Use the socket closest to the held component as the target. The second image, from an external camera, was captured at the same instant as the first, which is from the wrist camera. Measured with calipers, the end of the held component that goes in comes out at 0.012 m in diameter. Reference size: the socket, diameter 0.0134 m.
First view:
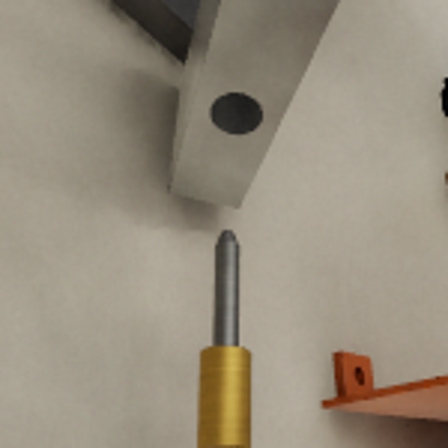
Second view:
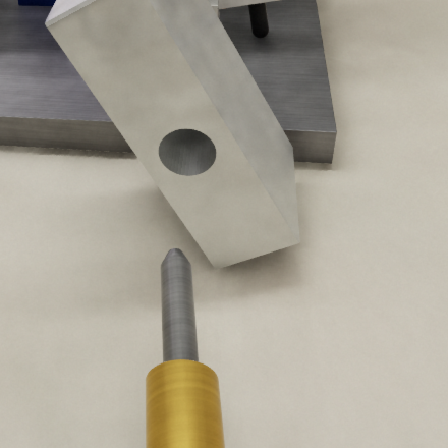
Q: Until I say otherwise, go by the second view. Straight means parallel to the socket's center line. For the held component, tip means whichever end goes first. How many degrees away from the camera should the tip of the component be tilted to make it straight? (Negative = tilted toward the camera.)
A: 2°

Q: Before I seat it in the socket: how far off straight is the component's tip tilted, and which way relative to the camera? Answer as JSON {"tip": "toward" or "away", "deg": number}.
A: {"tip": "toward", "deg": 2}

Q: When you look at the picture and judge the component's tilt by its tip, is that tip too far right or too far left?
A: The tip is too far left.
